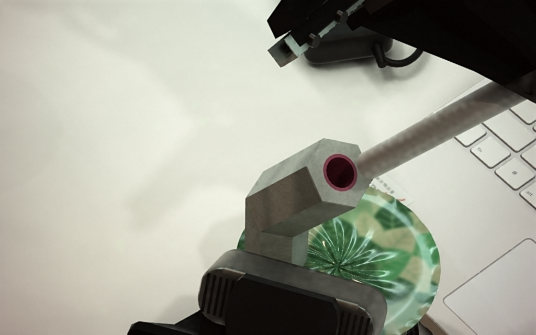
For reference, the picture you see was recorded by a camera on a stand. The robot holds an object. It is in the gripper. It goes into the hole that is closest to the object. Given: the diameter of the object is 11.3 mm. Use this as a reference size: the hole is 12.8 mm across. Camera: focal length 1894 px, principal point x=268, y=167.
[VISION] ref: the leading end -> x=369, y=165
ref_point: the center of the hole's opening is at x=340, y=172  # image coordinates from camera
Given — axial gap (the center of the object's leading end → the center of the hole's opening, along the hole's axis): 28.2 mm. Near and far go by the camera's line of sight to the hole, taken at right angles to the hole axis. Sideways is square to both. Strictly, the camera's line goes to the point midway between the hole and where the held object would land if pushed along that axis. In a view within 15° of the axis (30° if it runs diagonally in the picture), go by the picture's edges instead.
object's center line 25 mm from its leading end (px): x=402, y=147
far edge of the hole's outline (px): x=352, y=166
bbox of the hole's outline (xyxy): [326, 157, 354, 187]
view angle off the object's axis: 34°
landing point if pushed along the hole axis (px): x=335, y=182
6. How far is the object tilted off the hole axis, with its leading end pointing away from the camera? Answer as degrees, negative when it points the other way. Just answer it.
-1
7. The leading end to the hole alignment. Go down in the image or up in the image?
up
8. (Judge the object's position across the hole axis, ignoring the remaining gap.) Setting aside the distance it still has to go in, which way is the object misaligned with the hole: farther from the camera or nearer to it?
Nearer
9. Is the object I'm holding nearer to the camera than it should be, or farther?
It's nearer than it should be.
